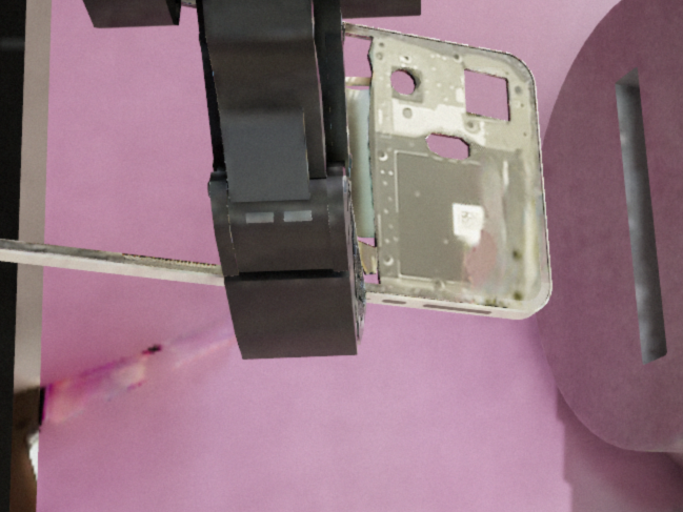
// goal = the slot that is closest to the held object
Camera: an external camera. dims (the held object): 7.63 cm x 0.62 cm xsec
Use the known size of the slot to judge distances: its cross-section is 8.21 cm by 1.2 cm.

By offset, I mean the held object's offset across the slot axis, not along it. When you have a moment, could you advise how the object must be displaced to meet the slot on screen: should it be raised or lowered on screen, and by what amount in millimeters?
Lowered, 4 mm
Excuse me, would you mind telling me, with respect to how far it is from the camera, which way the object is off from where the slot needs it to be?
Too far from the camera
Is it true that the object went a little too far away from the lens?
Yes
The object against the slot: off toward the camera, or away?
away
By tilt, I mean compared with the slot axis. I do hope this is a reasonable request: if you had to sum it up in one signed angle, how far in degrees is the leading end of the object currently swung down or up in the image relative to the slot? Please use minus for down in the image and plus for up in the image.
-2°
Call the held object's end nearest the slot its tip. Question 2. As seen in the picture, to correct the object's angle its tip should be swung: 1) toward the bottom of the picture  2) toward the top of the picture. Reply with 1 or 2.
2
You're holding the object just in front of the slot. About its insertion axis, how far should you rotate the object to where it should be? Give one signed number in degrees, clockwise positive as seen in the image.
+4°
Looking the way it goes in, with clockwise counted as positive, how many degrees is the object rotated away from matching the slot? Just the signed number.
-4
